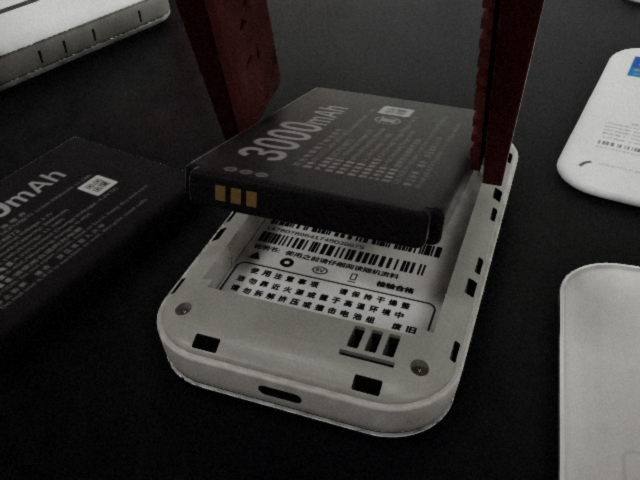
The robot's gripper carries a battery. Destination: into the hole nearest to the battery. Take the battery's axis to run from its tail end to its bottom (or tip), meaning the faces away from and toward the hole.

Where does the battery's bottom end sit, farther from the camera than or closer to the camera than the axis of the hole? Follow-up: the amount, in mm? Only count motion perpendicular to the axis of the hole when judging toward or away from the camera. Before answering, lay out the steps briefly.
Bottom at (359, 164), hole at (364, 207)
Gap along the axis ≈ 14.6 mm
Pushed straight in, it lands at (358, 218)
Its miss has a component of 11.4 px closer to the camera
Scale that way ≈ 2.46 px/mm
Offset = 11.4 / 2.46 = 4.6 mm
Answer: Closer, 4.6 mm
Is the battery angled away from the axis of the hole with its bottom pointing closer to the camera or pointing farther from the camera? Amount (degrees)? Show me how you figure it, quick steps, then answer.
If it were straight, the battery would be seen about 58° from end-on
It's seen about 71° from end-on
Its tail end leans 71 - 58 = 13° farther from the camera, so its bottom points closer to the camera
Answer: Closer, 13°
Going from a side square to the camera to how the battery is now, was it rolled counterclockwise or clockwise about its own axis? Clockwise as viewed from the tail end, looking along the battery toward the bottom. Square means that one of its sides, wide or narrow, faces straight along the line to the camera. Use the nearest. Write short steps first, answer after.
Across its bottom, its midline runs from (258, 146) to (469, 183)
Square to the camera, that would run from (250, 154) to (470, 174)
So it's rolled about 14° clockwise
Answer: Clockwise
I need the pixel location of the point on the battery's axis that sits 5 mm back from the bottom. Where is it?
(361, 142)
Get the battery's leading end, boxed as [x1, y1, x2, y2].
[176, 110, 490, 254]
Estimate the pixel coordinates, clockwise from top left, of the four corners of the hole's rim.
(320, 117), (495, 145), (432, 343), (194, 286)
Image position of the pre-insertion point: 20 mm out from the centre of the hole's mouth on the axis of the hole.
(366, 132)
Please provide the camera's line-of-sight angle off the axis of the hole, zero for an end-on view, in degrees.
55°
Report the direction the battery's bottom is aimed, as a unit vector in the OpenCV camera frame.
[-0.07, 0.90, 0.42]
